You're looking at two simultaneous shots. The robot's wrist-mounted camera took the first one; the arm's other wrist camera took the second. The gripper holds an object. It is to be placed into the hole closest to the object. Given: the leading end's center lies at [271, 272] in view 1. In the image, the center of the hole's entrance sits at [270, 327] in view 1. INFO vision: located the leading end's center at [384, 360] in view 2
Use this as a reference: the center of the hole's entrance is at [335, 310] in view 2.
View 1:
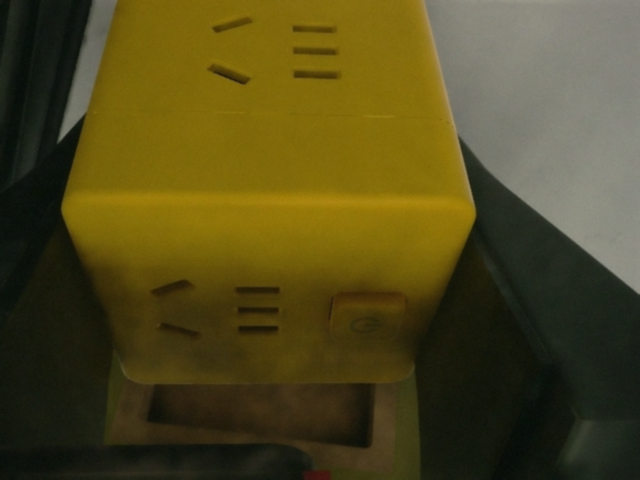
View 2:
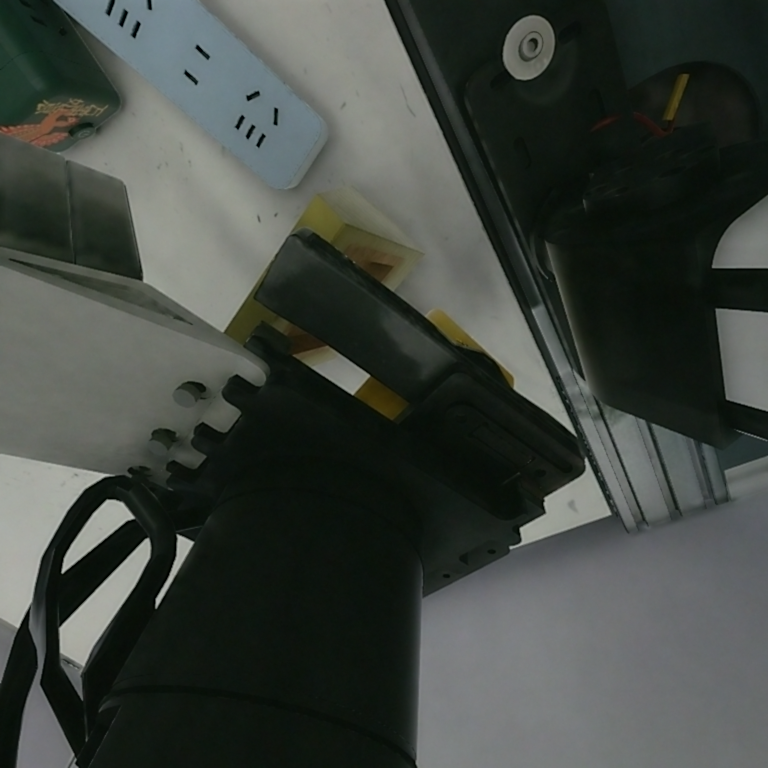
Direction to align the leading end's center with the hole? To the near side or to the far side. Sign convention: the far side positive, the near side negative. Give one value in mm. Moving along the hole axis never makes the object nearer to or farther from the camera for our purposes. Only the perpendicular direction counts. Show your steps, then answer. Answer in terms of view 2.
View 2: leading end at [384, 360], hole at [335, 310]
View 1: leading end at [271, 272], hole at [270, 327]
Let g be the gap along the axis, d the offset away from view 2's camera, and s the offset to the right in view 2
s ≈ 0.0 mm
In view 2 it looks 34.1 mm out along the axis: 0.95 g + 0.3 d = 34.1
In view 1 it looks 13.1 mm out along the axis: 0.37 g + 0.82 d + 0.43 s = 13.1
Solving: g = 36.0 mm, d = -0.3 mm
Answer: 0.3
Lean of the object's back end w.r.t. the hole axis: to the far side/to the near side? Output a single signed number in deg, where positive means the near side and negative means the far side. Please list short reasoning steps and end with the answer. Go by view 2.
If it were straight, the object would be seen about 83° from end-on
It's seen about 90° from end-on
Its back end leans 90 - 83 = 7° to the far side, so its leading end points to the near side
Answer: -7
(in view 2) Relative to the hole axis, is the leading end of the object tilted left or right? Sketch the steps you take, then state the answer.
Leading end at [384, 360]
10 mm back along its center line: [399, 374]
If it were straight, that would be at [398, 375]
The difference has a component of 1.3 px right
At about 2.01 px/mm, that's 1.3 / 2.01 = 0.6 mm
Its back end leans asin(0.6 / 10) = 3° that way, so its leading end points left
Answer: Left
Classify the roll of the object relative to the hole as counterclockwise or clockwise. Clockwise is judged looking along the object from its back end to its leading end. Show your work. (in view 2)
Across its leading end, its midline runs from [352, 395] to [420, 320]
Matched to the hole, that would run from [350, 398] to [422, 318]
So it's rolled about 8° counterclockwise
Answer: Counterclockwise
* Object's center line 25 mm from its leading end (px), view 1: [272, 203]
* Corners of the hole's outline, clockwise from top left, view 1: [185, 224], [383, 249], [371, 448], [137, 420]
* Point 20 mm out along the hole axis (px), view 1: [271, 298]
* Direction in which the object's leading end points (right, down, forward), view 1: [-0.07, 0.61, 0.79]
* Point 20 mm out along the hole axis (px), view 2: [362, 338]
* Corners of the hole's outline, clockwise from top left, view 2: [347, 256], [394, 266], [328, 345], [266, 362]
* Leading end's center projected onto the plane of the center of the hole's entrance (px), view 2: [335, 310]
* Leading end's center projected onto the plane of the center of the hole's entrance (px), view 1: [270, 328]
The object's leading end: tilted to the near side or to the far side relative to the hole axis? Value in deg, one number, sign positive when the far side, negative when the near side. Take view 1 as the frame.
-8
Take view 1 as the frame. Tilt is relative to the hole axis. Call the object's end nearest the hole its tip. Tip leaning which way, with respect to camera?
Toward the camera.
